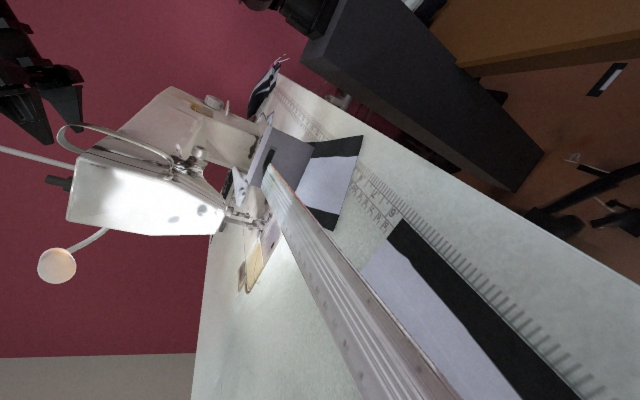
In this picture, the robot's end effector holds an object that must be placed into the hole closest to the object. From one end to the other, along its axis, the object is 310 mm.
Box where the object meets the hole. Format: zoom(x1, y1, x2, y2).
zoom(220, 110, 320, 210)
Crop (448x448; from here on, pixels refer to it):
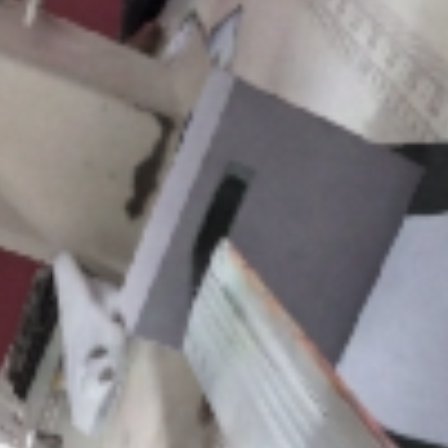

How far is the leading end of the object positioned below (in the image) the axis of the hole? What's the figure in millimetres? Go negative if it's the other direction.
+7.5

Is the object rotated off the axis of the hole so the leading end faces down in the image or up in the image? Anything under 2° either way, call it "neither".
neither
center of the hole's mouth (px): [211, 236]
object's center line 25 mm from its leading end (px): [221, 324]
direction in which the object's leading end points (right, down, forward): [-0.37, -0.37, 0.85]

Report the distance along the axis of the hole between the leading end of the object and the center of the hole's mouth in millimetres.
Can't tell exactly at this size: roughly 18 to 48 mm. A closer look would settle it.
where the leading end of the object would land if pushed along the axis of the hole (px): [186, 267]
